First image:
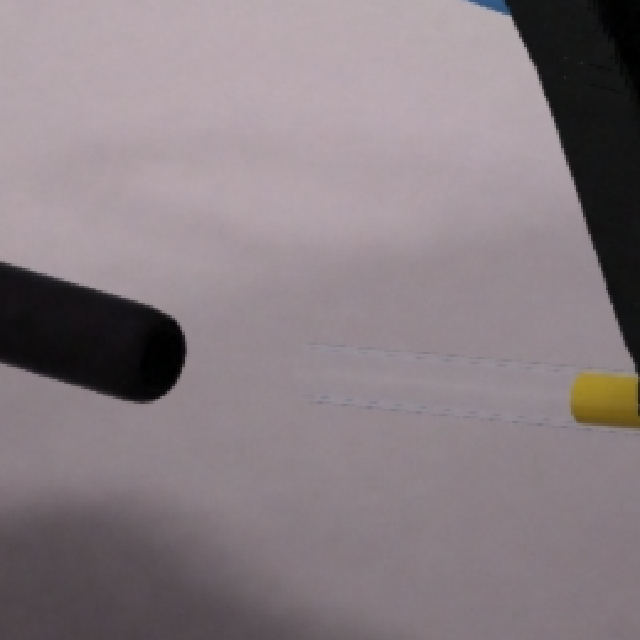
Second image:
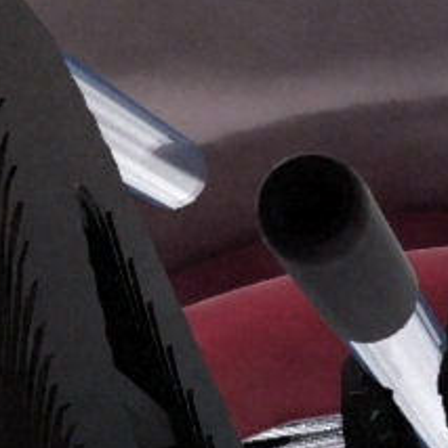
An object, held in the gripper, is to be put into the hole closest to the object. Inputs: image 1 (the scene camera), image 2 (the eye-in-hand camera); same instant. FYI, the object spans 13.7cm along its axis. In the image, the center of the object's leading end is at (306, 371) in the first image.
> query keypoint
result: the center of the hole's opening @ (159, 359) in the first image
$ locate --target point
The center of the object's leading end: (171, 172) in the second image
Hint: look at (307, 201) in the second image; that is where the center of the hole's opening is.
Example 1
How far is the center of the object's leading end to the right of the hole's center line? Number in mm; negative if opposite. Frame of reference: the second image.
-7.8
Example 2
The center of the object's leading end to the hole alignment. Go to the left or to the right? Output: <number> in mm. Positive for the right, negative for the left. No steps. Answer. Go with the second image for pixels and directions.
7.8
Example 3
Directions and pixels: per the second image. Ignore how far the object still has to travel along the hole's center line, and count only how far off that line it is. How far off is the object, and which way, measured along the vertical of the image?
1.2 mm toward the bottom
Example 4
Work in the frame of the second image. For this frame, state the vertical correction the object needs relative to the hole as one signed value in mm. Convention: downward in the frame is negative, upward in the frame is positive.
+1.2 mm
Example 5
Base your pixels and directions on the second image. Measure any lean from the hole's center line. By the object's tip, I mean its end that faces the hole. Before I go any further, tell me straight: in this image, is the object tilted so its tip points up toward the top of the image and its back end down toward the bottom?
Yes
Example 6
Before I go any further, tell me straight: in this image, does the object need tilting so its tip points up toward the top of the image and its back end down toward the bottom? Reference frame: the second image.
No
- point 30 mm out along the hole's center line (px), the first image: (414, 448)
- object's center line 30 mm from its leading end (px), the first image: (574, 397)
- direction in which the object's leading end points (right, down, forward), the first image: [-0.80, -0.05, 0.59]
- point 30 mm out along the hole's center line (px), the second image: (206, 46)
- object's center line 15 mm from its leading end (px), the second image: (112, 135)
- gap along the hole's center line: 11.8 mm
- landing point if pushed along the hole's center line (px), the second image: (213, 224)
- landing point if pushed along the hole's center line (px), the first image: (210, 339)
